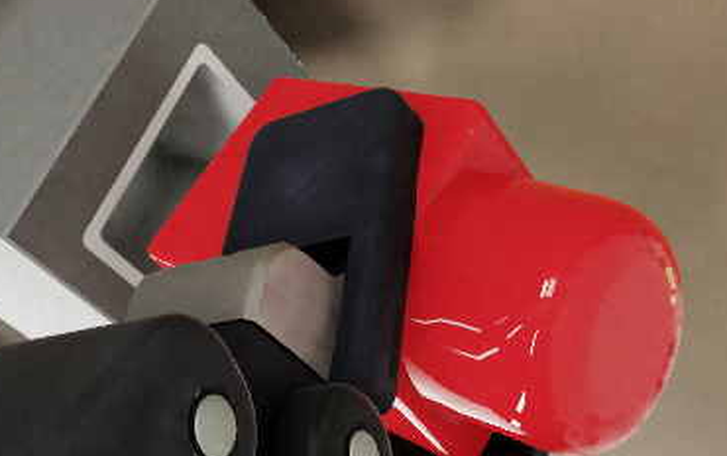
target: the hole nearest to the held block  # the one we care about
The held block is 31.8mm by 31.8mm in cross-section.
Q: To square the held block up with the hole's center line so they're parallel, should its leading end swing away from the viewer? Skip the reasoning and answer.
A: no
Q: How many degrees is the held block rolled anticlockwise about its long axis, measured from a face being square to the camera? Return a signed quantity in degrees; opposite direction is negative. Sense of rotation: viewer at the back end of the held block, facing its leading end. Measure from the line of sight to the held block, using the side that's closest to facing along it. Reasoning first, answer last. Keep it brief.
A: Across its leading end, its midline runs from (213, 316) to (335, 142)
Square to the camera, that would run from (243, 332) to (309, 122)
So it's rolled about 23° clockwise
So: -23
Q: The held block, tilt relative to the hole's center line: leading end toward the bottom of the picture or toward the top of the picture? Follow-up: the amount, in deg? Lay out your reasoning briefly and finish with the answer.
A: Leading end at (276, 225)
50 mm back along its center line: (571, 320)
If it were straight, that would be at (615, 286)
The difference has a component of 39.5 px toward the bottom of the picture
At about 9.42 px/mm, that's 39.5 / 9.42 = 4.2 mm
Its back end leans asin(4.2 / 50) = 5° that way, so its leading end points toward the top of the picture
So: 5° up
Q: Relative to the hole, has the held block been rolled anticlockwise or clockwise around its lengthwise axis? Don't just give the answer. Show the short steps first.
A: Across its leading end, its midline runs from (213, 316) to (335, 142)
Matched to the hole, that would run from (217, 319) to (332, 138)
So it's rolled about 3° clockwise
So: clockwise
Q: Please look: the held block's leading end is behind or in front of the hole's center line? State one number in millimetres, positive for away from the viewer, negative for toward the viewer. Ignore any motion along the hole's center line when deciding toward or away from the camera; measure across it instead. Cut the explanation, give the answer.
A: -3.7
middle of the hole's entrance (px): (211, 202)
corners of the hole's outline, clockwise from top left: (202, 59), (303, 174), (220, 339), (97, 236)
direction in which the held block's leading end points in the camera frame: [-0.60, -0.09, 0.80]
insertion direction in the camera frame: [-0.73, -0.04, 0.68]
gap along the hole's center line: 17.7 mm
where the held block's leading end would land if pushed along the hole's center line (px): (193, 210)
